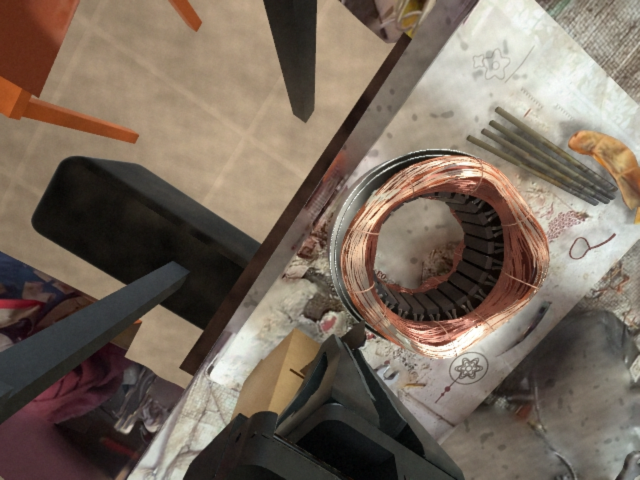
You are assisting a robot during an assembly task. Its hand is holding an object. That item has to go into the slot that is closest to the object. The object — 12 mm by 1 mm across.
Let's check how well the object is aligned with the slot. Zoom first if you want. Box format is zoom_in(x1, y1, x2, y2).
zoom_in(250, 330, 350, 430)
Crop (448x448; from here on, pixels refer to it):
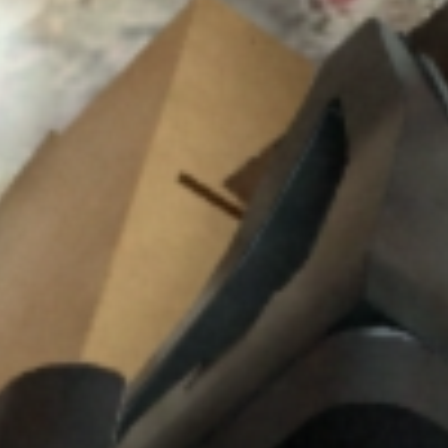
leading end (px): [253, 208]
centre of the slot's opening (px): [213, 197]
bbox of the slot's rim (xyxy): [177, 169, 248, 226]
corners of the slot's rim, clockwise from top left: [180, 169], [248, 214], [246, 226], [177, 181]
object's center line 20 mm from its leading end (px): [331, 141]
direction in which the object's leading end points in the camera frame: [-0.58, 0.69, 0.42]
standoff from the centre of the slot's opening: 6 mm
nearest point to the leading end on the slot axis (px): [234, 179]
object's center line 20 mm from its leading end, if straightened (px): [332, 140]
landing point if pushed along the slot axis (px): [231, 226]

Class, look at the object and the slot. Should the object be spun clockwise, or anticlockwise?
anticlockwise

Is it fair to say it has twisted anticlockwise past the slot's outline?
No

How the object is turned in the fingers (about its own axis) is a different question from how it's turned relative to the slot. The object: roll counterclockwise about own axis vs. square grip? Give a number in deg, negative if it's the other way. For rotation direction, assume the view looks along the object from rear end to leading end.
-10

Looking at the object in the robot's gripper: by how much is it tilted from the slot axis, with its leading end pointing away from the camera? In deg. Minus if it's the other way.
1
